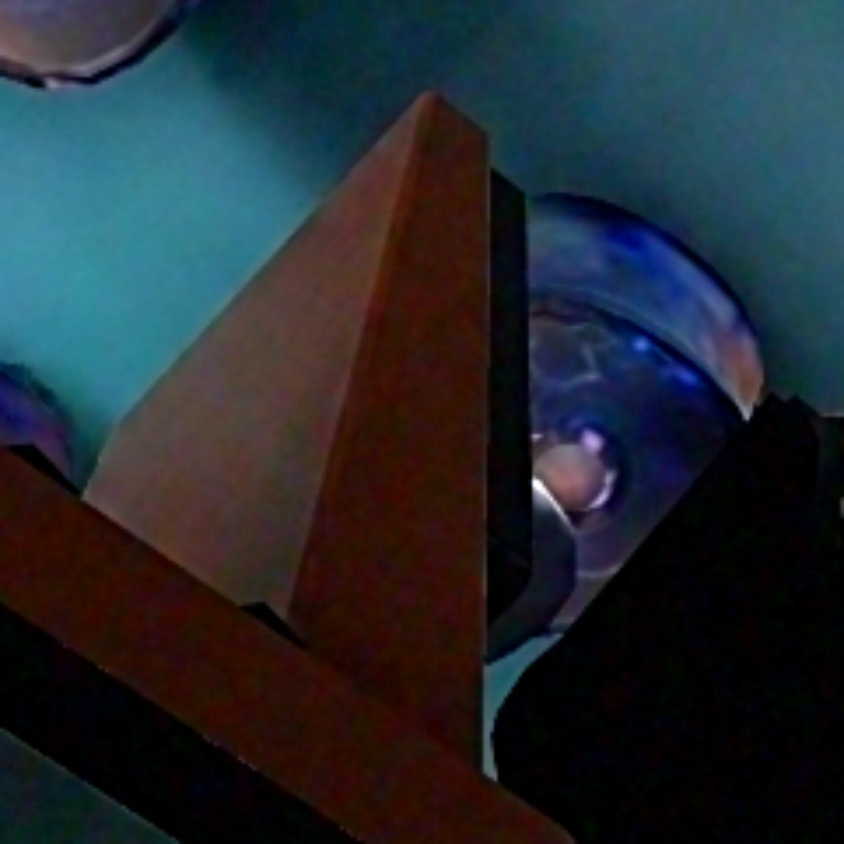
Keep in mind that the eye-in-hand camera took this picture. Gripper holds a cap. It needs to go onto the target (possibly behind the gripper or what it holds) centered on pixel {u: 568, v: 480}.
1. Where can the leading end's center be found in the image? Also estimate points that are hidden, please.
[399, 545]

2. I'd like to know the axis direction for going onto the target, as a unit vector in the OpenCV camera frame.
[0.01, -0.28, 0.96]

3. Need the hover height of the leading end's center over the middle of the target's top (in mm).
13.7

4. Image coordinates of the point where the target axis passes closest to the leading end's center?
[557, 581]

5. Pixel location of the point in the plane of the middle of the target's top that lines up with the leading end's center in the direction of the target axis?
[424, 446]

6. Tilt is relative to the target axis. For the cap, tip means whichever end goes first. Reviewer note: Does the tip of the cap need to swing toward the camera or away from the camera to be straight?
The tip needs to swing 18° away from the camera.

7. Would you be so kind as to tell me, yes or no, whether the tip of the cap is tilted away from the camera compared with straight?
No

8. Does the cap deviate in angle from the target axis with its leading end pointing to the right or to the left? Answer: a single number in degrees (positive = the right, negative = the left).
3
